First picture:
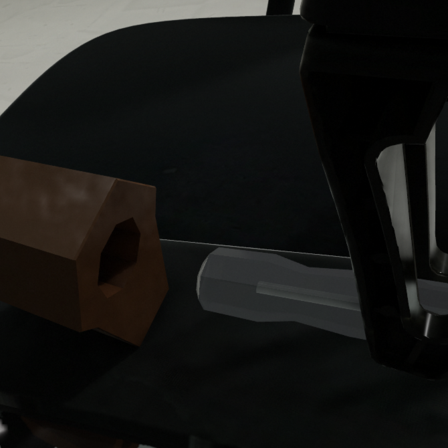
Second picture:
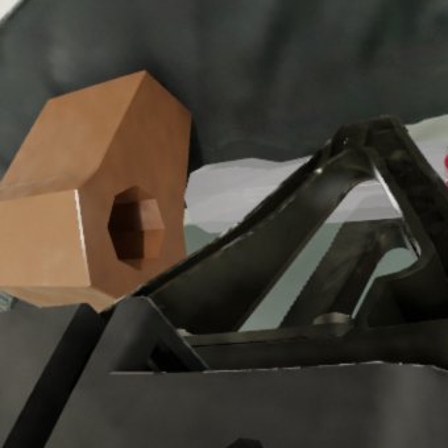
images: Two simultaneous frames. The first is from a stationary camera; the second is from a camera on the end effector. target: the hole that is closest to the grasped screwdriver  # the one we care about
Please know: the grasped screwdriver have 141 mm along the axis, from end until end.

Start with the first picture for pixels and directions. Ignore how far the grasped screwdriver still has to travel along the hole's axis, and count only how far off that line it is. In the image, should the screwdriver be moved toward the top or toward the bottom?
Bottom
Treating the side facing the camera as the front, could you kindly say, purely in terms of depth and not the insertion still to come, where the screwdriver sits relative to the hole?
Behind it
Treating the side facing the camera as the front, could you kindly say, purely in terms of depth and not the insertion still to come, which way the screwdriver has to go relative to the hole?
Toward the front
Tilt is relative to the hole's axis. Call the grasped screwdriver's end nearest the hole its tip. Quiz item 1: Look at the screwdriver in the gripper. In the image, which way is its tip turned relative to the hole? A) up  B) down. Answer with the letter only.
B
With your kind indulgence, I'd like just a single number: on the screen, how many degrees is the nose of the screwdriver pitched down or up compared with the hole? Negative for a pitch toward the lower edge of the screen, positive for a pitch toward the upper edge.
-6°
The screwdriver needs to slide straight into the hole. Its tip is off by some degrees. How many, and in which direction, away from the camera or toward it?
2 degrees, away from the camera.
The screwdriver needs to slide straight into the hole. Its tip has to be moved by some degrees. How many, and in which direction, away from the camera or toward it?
2 degrees, toward the camera.
